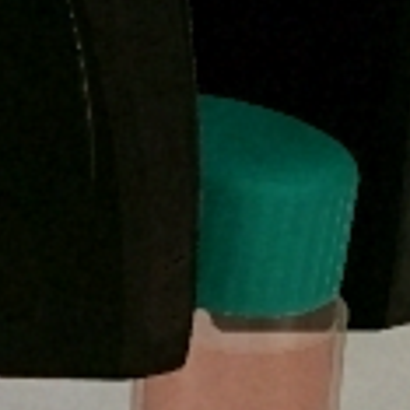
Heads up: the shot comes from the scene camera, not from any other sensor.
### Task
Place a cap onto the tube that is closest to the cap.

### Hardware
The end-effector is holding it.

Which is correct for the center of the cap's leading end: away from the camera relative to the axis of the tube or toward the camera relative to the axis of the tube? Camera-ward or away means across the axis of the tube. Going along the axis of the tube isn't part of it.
Away
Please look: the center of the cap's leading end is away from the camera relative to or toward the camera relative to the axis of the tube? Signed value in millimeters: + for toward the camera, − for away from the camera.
-2.8
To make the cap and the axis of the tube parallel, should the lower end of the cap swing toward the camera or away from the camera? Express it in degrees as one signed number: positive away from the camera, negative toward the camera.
+2
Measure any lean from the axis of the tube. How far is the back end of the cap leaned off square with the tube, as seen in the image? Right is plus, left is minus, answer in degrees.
7°
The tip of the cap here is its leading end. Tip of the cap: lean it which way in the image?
Right
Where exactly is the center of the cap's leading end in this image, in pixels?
(209, 260)
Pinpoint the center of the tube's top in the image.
(242, 304)
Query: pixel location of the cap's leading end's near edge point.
(205, 311)
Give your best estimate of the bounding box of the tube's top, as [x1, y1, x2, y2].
[134, 260, 348, 352]
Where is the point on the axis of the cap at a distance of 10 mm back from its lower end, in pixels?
(233, 144)
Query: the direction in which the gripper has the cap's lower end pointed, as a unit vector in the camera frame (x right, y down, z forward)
[-0.26, 0.89, 0.38]
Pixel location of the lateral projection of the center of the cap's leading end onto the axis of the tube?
(244, 277)
